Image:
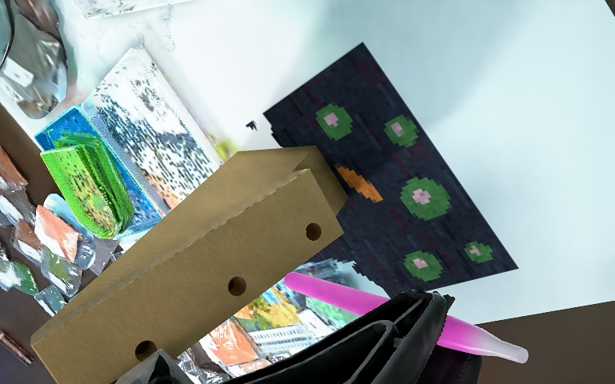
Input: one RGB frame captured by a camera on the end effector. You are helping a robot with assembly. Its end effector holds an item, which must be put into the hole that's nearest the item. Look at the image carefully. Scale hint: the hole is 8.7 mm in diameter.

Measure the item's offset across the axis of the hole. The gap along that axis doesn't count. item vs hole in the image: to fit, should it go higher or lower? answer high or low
low
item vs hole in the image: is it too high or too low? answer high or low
high
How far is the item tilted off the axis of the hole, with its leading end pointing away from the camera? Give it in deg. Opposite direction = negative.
4
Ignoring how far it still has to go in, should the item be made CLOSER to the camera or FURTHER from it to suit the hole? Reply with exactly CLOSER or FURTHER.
CLOSER
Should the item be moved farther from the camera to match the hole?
No
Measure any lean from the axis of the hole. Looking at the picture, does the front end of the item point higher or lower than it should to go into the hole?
higher
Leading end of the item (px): [290, 280]
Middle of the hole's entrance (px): [237, 286]
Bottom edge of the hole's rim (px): [235, 296]
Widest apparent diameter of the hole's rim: 20 px
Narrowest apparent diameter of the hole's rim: 18 px
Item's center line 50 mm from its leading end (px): [348, 298]
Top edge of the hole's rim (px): [239, 276]
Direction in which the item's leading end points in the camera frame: [-0.39, 0.04, 0.92]
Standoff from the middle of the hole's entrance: 31.1 mm
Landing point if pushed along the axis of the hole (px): [261, 274]
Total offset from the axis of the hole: 12.4 mm
